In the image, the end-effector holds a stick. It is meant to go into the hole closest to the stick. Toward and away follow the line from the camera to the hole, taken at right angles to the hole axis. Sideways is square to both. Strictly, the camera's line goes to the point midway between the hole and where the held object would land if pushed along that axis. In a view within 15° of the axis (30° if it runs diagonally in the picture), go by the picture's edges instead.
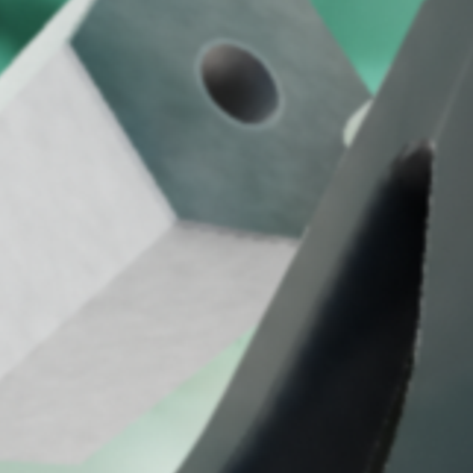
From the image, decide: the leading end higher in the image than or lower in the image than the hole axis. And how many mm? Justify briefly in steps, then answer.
Leading end at (368, 143), hole at (240, 83)
Gap along the axis ≈ 10.0 mm
Pushed straight in, it lands at (293, 207)
Its miss has a component of 127.8 px toward the bottom of the picture
Scale that way ≈ 12.4 px/mm
Offset = 127.8 / 12.4 = 10.3 mm
Answer: 10.3 mm lower
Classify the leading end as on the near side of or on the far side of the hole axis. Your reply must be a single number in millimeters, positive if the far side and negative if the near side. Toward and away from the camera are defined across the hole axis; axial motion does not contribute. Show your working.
Leading end at (368, 143), hole at (240, 83)
Gap along the axis ≈ 10.0 mm
Pushed straight in, it lands at (293, 207)
Its miss has a component of 40.7 px to the near side
Scale that way ≈ 8.35 px/mm
Offset = 40.7 / 8.35 = 4.9 mm
Answer: -4.9
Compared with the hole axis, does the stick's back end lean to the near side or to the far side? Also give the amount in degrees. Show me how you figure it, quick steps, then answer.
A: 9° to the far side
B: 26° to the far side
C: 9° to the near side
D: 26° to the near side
If it were straight, the stick would be seen about 51° from end-on
It's seen about 42° from end-on
Its back end leans 51 - 42 = 9° to the near side, so its leading end points to the far side
Answer: C
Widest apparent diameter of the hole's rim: 93 px
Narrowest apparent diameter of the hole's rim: 61 px
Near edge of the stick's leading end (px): (351, 160)
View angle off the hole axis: 49°
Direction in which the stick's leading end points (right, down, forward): [-0.53, 0.55, 0.64]
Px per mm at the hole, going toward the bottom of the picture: 12.1
